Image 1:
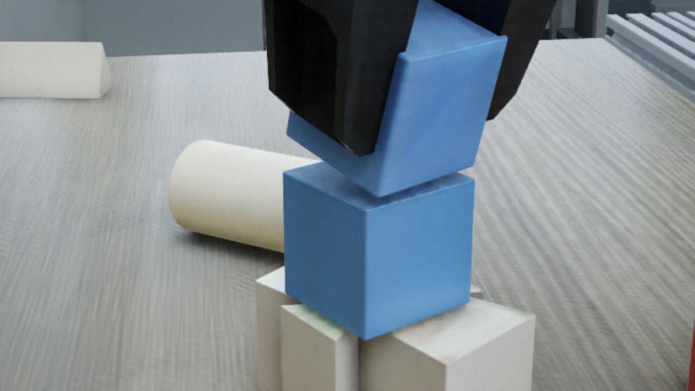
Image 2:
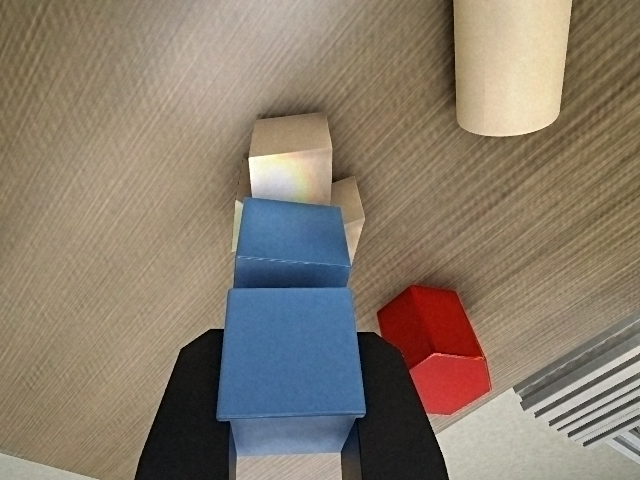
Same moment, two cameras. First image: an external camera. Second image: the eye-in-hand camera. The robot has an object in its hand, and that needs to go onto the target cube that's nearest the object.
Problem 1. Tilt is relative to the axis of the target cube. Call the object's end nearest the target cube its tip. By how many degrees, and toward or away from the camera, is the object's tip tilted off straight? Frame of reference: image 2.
15 degrees, toward the camera.

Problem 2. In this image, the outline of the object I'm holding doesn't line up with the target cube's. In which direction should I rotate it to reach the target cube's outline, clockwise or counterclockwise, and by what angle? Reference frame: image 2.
Clockwise, 6°.

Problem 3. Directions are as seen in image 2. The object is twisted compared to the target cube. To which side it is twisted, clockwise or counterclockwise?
Counterclockwise

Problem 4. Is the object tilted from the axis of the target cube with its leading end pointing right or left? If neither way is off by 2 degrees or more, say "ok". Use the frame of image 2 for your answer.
ok

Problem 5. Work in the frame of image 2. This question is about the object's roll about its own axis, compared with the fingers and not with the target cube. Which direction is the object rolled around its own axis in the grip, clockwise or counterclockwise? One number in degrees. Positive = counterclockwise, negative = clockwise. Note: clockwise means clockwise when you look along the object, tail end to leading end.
1
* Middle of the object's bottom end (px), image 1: (380, 151)
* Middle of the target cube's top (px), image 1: (377, 173)
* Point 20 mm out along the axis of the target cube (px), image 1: (377, 84)
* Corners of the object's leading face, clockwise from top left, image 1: (283, 134), (382, 108), (475, 167), (377, 200)
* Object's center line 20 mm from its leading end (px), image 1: (398, 67)
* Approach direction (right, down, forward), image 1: [0.01, 0.94, 0.35]
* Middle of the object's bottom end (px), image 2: (289, 317)
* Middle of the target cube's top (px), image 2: (287, 303)
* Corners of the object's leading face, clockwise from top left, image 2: (227, 287), (352, 286), (339, 341), (236, 343)
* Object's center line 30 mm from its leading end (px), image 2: (290, 433)
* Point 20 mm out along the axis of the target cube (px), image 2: (287, 361)
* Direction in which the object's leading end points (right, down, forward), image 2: [-0.05, -0.77, 0.64]
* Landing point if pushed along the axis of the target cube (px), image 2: (289, 303)
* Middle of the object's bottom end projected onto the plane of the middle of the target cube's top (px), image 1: (380, 173)

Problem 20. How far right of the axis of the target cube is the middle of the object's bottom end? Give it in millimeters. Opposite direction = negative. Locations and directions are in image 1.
0.5

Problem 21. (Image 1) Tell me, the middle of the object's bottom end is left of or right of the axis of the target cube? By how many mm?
Right, 0.5 mm
